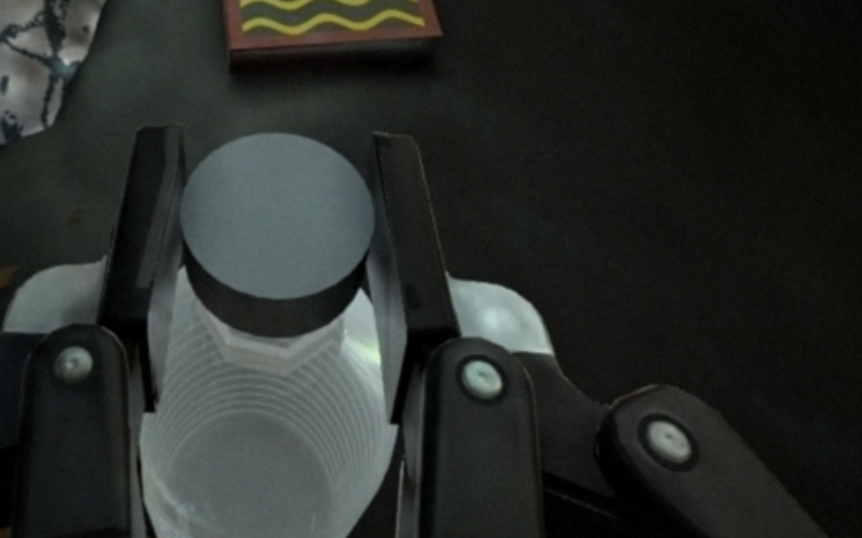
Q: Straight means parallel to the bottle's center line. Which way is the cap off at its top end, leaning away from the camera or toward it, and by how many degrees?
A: Away from the camera, 6°

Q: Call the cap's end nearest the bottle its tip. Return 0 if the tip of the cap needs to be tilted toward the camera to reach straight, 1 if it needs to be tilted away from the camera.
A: 1

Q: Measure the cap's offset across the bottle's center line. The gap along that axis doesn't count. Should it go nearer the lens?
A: Yes

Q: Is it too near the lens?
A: No

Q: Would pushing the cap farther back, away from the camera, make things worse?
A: Yes
